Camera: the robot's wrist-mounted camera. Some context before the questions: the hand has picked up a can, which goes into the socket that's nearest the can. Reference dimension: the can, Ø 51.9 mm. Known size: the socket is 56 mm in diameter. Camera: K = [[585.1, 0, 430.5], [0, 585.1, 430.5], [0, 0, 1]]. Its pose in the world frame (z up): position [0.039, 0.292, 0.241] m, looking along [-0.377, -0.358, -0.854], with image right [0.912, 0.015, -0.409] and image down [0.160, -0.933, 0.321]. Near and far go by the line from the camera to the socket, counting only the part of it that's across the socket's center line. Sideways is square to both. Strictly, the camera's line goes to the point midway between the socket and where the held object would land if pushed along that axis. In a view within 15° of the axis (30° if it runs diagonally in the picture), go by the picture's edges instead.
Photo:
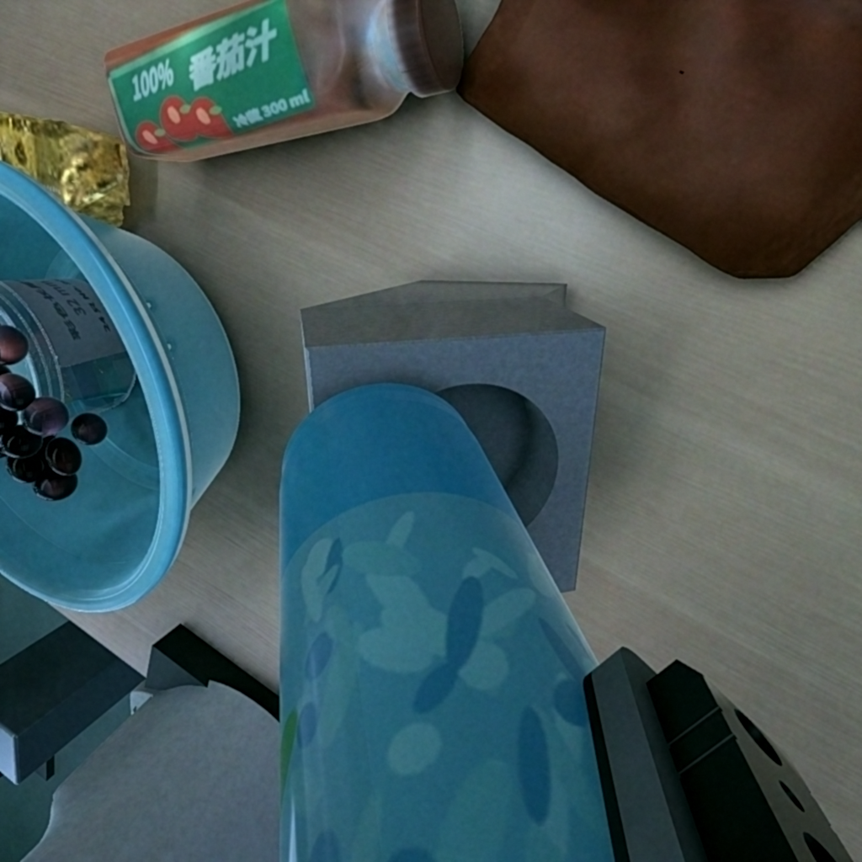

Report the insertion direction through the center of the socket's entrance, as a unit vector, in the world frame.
[-0.60, 0.05, -0.80]
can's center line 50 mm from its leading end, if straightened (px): [420, 590]
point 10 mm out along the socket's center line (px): [477, 493]
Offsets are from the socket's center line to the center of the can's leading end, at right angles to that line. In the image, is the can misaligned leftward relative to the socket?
Yes
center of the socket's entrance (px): [467, 476]
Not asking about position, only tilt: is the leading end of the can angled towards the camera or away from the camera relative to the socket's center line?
towards
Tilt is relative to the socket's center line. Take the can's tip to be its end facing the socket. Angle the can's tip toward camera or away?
away
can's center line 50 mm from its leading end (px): [418, 614]
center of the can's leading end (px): [381, 469]
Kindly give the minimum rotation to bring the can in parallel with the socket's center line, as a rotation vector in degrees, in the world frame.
[-6, 0, 4]
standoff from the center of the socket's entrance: 5 mm
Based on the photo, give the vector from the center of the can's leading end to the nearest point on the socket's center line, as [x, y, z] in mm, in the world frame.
[20.1, -7.1, -15.7]
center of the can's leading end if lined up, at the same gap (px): [472, 484]
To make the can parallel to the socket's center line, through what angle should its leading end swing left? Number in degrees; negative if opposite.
3.0
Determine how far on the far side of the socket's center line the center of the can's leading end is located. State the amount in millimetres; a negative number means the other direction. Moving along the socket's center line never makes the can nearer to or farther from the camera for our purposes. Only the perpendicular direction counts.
-17
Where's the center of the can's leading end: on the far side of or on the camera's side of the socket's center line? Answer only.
camera's side
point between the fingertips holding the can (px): [504, 839]
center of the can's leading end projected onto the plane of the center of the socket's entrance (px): [378, 461]
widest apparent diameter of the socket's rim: 196 px
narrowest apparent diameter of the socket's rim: 166 px
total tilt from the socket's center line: 7.0 deg
